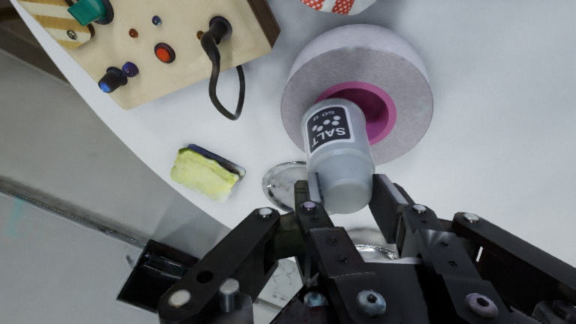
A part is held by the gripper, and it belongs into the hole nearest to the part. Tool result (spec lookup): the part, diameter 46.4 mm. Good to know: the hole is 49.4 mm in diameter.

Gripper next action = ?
Tilt the part's tail end 10° to the left and 5° further from the camera, pivoting on its leading end. Move the part 13.6 mm to the right and 3.6 mm nearer to the camera. Then slide it straight in.
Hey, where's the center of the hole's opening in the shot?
(352, 118)
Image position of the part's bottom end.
(332, 125)
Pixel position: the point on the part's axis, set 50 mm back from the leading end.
(341, 173)
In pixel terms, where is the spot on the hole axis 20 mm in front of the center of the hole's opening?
(351, 136)
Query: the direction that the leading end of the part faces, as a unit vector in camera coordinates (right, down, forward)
[0.01, -0.66, 0.75]
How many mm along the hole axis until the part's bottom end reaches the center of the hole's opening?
5.3 mm
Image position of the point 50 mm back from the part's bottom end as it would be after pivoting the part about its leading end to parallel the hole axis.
(326, 177)
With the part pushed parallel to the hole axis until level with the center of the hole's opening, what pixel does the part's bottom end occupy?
(333, 121)
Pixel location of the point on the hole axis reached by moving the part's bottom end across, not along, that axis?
(352, 122)
